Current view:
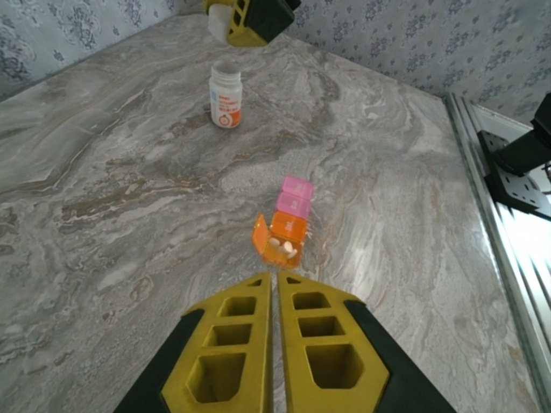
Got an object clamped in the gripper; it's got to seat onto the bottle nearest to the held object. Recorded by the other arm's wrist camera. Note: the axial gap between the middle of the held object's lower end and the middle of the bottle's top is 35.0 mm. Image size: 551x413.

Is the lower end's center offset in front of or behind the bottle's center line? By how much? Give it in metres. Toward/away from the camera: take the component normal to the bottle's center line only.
Unclear from this view: probably between 0.0070 m in front and 0.0040 m behind. A closer look or another angle would help.
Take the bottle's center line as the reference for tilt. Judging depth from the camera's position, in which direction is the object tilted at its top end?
Toward the camera's position
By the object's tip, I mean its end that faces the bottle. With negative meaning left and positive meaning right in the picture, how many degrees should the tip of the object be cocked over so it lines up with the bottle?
9°
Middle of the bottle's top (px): [226, 66]
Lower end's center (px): [227, 32]
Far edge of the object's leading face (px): [227, 22]
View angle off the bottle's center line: 64°
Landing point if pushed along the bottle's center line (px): [226, 66]
